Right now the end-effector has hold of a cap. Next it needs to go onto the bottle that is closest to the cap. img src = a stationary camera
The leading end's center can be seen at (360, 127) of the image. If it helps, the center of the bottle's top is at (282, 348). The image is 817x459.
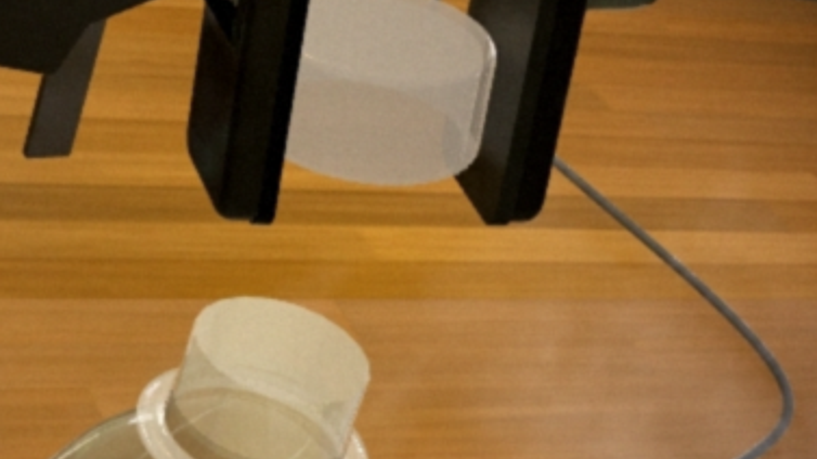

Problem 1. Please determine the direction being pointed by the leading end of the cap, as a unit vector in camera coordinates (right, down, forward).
[-0.12, 0.86, 0.50]

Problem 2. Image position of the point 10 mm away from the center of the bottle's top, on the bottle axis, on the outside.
(303, 285)

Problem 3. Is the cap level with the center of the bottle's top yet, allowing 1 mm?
no

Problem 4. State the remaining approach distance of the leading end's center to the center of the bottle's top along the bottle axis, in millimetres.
35 mm

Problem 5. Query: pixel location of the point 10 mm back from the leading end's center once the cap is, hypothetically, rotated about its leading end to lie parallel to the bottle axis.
(384, 56)

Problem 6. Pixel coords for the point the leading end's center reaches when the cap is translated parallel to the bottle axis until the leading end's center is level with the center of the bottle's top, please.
(283, 356)

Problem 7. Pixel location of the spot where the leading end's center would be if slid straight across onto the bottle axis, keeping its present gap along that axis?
(359, 120)

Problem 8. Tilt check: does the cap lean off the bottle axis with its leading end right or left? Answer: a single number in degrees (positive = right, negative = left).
7

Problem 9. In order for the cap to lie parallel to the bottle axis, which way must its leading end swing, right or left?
left

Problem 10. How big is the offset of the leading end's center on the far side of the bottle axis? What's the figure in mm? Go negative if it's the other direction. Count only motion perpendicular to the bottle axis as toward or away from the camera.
-2
